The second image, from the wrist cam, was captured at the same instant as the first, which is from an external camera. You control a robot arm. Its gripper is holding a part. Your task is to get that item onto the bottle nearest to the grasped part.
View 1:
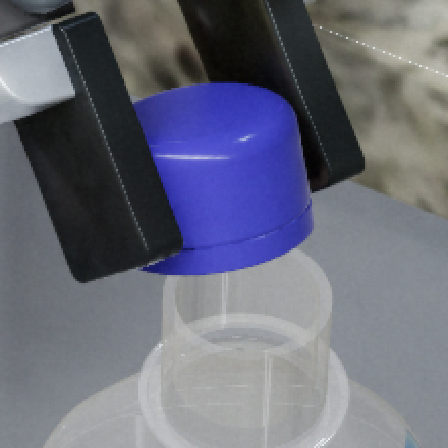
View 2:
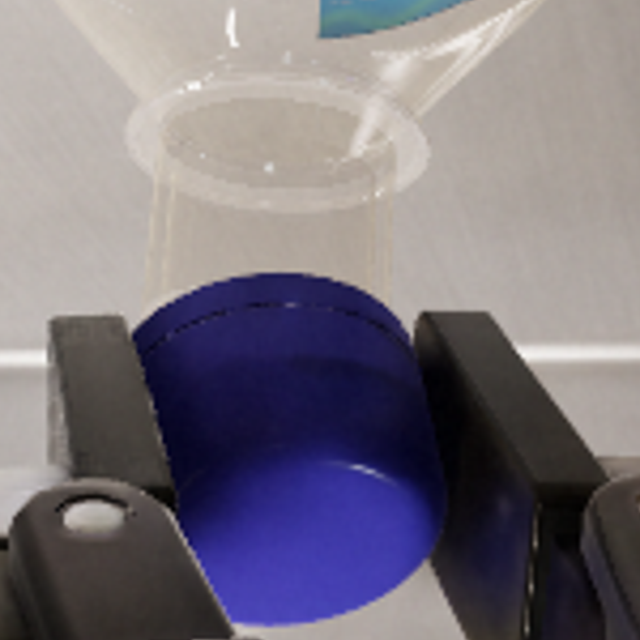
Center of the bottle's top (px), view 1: (247,297)
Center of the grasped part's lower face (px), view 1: (214,236)
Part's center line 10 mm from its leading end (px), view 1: (205,173)
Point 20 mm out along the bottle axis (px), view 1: (251,202)
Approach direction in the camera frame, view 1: [-0.02, 0.70, 0.71]
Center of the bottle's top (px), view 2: (263,330)
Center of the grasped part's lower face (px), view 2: (259,380)
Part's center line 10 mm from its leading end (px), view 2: (274,461)
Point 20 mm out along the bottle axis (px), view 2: (249,522)
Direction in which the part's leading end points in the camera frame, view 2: [-0.04, -0.67, 0.74]
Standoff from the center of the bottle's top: 8 mm
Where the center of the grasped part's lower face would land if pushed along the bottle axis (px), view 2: (264,305)
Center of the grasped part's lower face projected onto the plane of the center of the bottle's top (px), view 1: (213,272)

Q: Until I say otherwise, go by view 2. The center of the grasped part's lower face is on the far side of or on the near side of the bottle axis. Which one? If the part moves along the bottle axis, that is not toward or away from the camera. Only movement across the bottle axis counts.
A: Near side

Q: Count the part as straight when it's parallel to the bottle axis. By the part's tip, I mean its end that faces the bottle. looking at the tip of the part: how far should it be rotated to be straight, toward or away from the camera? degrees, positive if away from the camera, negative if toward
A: -23.4°

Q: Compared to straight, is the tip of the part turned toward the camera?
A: No

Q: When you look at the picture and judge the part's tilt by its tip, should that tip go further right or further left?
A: The tip should go further right.

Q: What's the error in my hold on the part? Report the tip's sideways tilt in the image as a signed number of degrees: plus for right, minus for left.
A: -10.9°
